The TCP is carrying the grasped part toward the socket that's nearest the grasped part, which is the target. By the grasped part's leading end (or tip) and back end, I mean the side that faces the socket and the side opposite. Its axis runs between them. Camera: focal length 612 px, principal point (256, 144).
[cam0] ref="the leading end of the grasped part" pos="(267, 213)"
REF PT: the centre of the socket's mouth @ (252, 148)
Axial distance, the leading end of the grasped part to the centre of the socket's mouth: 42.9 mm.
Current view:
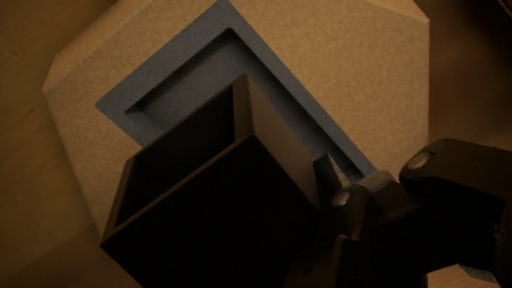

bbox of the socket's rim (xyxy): [122, 25, 368, 243]
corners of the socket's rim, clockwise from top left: (122, 112), (229, 25), (368, 179), (271, 243)
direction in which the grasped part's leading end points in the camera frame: [-0.07, -0.42, 0.90]
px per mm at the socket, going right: 2.7
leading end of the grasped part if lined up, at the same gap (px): (266, 224)
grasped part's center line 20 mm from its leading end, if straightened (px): (275, 258)
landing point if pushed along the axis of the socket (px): (253, 137)
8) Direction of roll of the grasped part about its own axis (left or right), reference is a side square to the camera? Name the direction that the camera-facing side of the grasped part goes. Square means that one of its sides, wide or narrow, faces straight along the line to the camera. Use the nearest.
left
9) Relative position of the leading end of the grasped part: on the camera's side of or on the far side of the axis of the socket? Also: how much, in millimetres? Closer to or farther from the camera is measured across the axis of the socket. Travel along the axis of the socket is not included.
4.5 mm to the camera's side
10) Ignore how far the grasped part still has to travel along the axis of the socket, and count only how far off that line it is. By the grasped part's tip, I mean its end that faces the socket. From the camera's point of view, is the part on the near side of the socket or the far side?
The near side.
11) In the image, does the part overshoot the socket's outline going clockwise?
Yes.
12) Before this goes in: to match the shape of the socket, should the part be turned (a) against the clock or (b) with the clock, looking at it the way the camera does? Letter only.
a
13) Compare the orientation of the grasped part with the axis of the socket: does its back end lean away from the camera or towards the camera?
towards
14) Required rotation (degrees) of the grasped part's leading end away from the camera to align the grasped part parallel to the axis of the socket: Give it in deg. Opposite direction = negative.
-8.7
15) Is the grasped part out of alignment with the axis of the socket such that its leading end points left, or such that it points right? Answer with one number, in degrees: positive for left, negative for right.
-0.6
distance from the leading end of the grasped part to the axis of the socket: 4.6 mm
